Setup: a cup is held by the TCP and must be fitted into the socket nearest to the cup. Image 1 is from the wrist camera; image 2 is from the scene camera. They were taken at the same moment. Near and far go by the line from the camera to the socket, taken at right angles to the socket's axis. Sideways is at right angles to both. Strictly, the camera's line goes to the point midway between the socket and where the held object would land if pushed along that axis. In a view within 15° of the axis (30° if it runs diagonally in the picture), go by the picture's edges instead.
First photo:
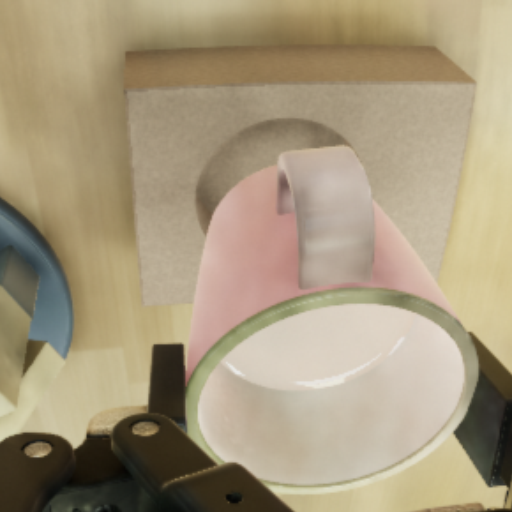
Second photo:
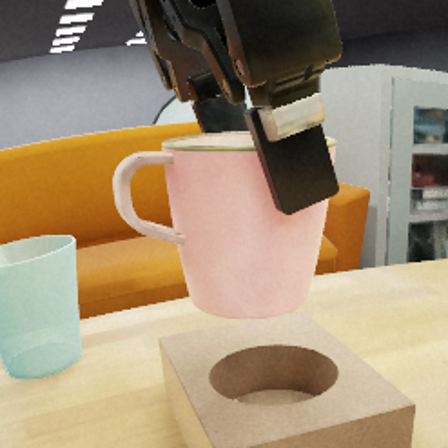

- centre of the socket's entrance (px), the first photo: (282, 197)
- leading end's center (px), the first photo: (292, 235)
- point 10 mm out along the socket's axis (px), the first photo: (287, 213)
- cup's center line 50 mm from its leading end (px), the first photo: (322, 357)
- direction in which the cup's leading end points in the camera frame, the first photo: [0.01, -0.63, 0.78]
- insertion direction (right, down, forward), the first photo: [-0.04, -0.61, 0.79]
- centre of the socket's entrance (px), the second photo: (273, 371)
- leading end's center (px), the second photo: (249, 297)
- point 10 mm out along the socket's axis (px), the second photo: (272, 352)
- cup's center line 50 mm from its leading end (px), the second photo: (248, 179)
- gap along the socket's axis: 40.1 mm
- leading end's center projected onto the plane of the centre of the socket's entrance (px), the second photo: (254, 381)
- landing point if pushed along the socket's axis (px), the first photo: (269, 170)

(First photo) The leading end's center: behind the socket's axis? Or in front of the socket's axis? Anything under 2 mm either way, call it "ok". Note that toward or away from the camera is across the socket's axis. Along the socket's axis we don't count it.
in front

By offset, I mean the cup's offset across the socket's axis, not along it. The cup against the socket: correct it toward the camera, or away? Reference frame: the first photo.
away

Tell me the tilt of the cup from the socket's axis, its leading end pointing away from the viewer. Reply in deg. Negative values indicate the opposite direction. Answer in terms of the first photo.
0

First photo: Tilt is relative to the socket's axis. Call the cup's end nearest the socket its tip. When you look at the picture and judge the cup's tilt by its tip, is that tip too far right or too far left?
The tip is too far right.

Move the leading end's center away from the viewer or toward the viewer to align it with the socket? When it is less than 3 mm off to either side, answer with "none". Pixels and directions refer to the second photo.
away

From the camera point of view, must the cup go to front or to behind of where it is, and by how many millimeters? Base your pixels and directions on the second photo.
To behind, 8.3 mm
